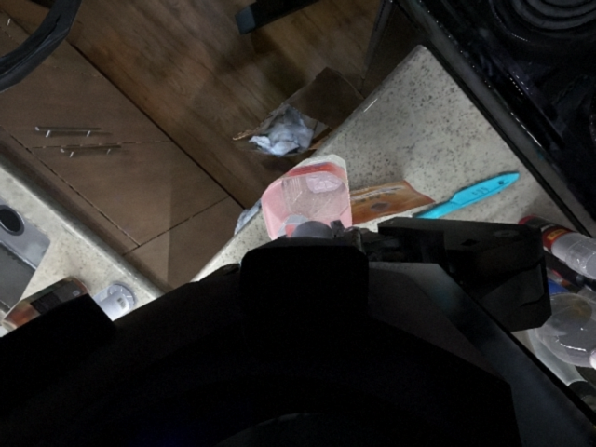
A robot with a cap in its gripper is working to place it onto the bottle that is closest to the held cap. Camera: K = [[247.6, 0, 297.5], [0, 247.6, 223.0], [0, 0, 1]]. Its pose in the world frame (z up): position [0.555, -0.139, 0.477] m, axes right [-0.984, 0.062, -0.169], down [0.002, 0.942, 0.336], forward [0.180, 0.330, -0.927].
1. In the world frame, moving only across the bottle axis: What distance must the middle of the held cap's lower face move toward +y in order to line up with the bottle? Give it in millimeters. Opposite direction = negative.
4.0
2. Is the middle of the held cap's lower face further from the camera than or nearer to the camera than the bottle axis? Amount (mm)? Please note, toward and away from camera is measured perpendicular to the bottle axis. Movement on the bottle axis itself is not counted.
10.2 mm nearer
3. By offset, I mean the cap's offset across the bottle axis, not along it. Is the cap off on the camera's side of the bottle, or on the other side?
the camera's side
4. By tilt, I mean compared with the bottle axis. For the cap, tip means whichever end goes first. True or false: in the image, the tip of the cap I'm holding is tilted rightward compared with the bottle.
False
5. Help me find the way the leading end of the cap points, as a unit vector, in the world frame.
[0.16, -0.01, -0.99]
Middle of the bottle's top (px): [293, 238]
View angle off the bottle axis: 25.6°
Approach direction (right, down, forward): [0.17, -0.34, 0.93]
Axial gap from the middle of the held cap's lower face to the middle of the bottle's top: 16.9 mm
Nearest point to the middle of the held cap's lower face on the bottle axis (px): [289, 247]
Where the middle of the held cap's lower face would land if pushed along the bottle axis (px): [315, 233]
